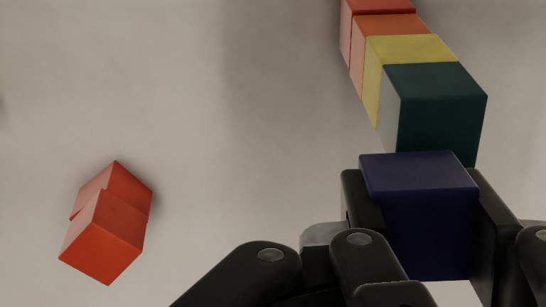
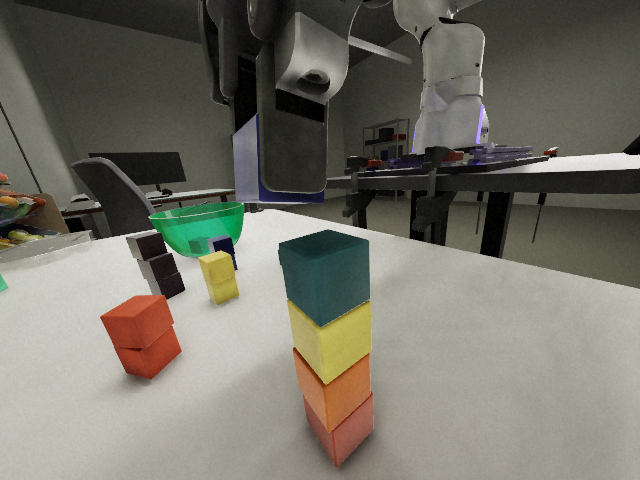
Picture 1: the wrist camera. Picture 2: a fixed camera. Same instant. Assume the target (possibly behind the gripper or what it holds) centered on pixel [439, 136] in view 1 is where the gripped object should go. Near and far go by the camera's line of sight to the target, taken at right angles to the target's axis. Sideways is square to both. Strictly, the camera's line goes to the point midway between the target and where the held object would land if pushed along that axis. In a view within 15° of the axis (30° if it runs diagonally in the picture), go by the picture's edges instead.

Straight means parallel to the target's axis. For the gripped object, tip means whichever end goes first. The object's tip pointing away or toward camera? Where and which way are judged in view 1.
away
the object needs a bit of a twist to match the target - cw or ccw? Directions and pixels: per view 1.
cw
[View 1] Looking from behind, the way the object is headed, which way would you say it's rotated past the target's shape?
Counterclockwise.
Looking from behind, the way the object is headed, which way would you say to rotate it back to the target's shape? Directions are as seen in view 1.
Clockwise.
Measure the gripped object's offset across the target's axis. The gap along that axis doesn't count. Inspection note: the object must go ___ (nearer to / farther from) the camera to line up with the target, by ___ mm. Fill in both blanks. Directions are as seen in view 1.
Nearer to, 1.4 mm
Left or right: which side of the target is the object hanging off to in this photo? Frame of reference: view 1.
left
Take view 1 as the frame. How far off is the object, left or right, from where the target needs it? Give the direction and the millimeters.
16.5 mm left
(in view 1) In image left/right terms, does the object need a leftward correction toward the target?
No
